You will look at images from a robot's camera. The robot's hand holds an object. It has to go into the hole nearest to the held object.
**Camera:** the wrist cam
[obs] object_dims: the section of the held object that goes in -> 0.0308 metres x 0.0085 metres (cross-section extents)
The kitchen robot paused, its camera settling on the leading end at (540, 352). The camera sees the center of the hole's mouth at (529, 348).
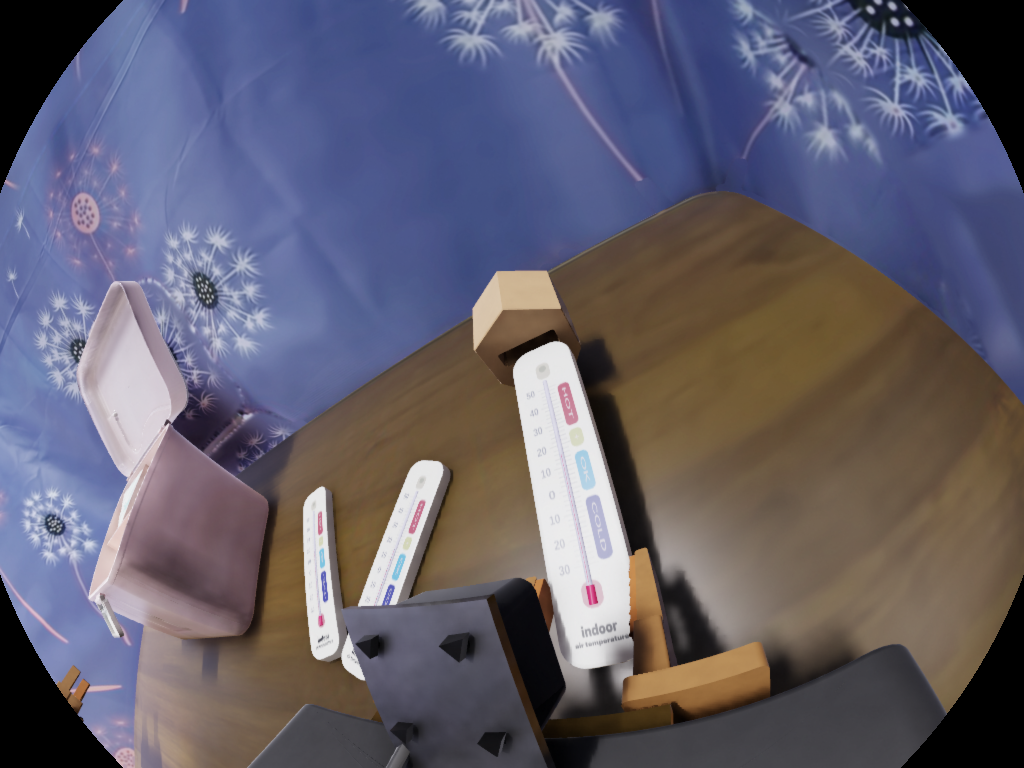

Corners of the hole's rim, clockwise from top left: (497, 355), (553, 328), (560, 341), (506, 367)
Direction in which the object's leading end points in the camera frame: [-0.13, -0.76, 0.63]
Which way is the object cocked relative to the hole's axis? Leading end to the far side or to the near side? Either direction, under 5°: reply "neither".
Near side
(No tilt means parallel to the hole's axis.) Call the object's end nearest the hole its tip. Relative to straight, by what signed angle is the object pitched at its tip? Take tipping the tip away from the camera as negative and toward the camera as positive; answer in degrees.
+6°
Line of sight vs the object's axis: 47°
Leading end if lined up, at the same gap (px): (529, 352)
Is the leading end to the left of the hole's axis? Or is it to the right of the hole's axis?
Right
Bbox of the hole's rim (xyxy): [497, 328, 560, 367]
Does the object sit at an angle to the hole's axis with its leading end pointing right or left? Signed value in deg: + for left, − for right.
0
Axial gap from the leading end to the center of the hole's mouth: 2.9 mm
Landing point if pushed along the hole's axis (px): (539, 348)
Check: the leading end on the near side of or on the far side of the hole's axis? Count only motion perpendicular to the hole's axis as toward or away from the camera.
Far side
